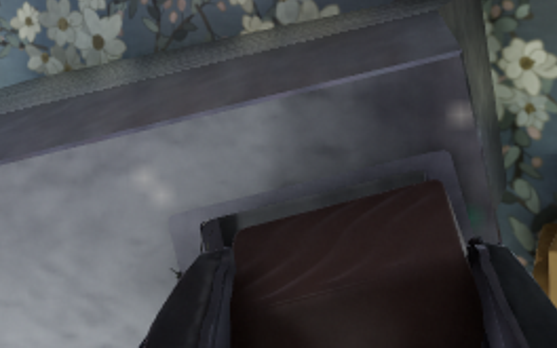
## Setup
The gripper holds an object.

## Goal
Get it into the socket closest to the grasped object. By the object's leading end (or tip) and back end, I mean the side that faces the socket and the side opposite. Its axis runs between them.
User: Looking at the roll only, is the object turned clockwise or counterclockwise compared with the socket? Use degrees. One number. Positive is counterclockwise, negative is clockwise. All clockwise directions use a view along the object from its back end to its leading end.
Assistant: 3

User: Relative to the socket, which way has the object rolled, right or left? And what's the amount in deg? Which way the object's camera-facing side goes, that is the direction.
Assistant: left, 3°

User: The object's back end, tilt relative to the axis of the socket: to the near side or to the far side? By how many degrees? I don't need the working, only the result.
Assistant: near side, 3°

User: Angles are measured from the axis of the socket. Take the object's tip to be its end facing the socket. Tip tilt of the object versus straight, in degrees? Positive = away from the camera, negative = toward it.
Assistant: +3°

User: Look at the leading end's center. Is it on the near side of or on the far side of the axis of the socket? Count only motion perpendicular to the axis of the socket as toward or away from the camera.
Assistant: near side

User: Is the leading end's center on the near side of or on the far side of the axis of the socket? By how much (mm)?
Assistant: near side, 3.0 mm

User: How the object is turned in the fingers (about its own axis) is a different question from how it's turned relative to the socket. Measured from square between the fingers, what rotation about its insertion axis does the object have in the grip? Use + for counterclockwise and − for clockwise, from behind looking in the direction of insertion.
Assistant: 14°

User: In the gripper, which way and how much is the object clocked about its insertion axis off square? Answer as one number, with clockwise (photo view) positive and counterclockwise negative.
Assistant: -14°

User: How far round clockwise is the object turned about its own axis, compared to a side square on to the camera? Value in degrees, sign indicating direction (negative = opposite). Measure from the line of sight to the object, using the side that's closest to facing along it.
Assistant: -14

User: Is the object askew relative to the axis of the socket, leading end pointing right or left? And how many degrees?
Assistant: right, 3°

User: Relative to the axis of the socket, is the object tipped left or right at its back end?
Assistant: left

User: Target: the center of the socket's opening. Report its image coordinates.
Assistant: (325, 248)

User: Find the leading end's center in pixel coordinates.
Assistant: (350, 241)

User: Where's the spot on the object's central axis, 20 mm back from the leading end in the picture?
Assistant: (353, 335)

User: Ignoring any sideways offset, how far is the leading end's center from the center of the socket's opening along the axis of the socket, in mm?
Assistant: 3.1 mm

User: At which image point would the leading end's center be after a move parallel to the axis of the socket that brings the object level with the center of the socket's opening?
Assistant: (349, 229)

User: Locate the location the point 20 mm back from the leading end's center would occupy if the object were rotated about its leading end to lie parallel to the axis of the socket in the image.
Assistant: (362, 342)
